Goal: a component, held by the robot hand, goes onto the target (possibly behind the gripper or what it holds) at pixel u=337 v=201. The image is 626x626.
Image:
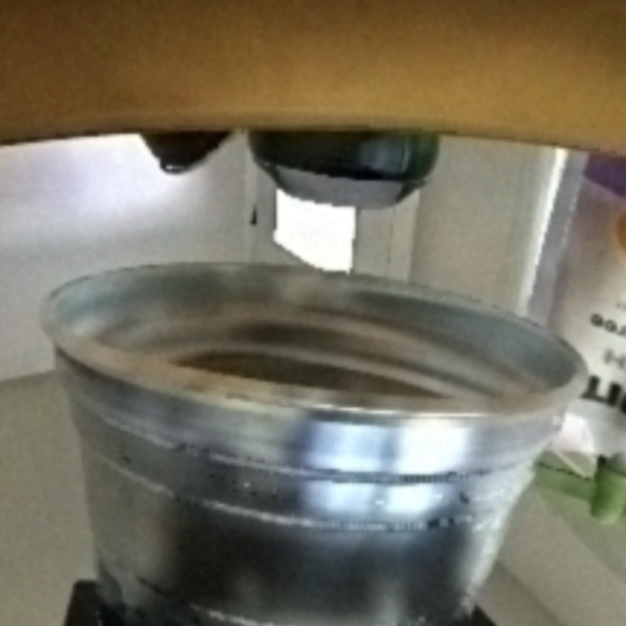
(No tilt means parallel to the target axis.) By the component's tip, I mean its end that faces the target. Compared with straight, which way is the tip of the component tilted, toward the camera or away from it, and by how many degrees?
Away from the camera, 11.3°
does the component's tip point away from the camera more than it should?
yes
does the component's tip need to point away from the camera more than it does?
no
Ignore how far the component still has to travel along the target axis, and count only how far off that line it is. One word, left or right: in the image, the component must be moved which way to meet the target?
right
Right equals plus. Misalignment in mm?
-1.9 mm
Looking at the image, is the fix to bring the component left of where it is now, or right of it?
The fix is to bring it right.
